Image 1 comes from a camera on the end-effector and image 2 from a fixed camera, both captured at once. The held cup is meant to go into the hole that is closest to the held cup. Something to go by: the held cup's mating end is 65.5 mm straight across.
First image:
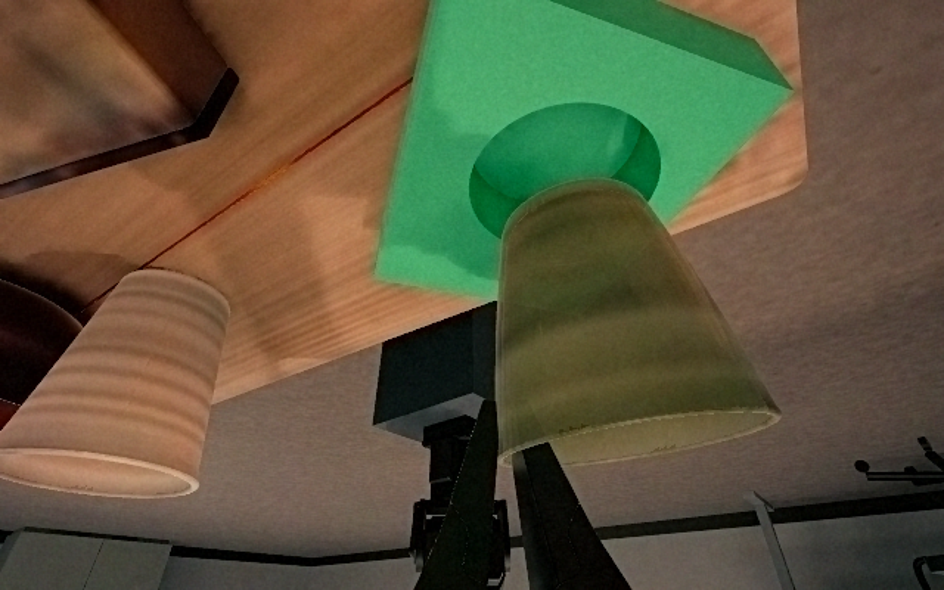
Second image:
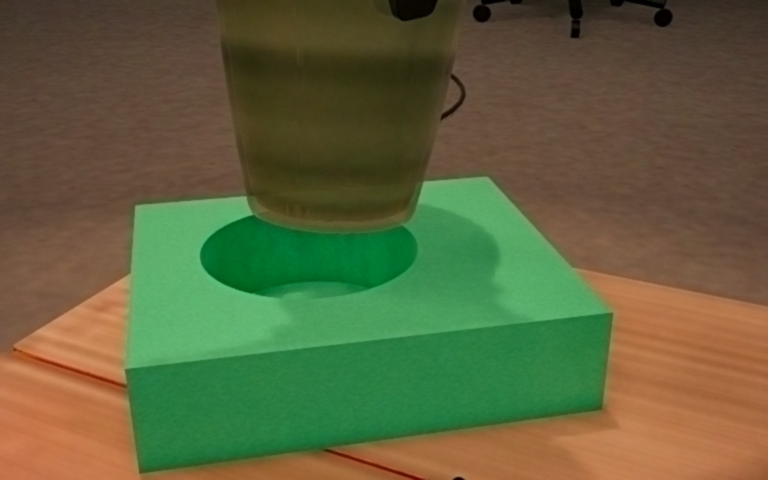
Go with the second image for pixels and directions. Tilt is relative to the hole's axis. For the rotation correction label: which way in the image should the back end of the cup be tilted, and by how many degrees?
Left, 4°
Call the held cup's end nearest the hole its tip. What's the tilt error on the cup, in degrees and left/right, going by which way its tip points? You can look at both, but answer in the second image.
4° left
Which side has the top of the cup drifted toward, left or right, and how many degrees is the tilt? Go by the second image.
Right, 4°
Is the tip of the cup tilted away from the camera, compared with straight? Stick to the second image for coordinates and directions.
No
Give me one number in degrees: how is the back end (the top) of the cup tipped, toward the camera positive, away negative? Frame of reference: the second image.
-9°
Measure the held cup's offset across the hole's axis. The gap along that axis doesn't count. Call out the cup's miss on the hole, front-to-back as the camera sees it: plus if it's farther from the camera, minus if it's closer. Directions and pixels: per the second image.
+8.2 mm
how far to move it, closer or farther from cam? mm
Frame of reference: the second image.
closer, 8.2 mm
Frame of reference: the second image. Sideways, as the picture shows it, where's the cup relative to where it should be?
Too far right
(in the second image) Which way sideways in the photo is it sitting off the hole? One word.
right
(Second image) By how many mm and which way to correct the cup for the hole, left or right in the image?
7.4 mm left
